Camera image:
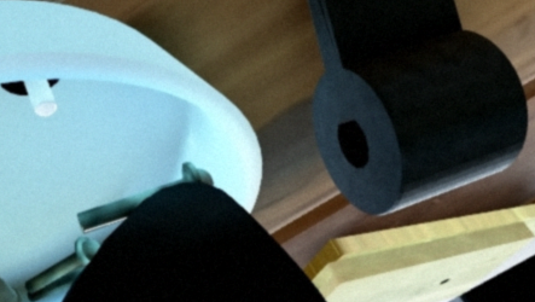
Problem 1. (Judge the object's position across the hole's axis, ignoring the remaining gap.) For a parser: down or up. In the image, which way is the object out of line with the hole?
up
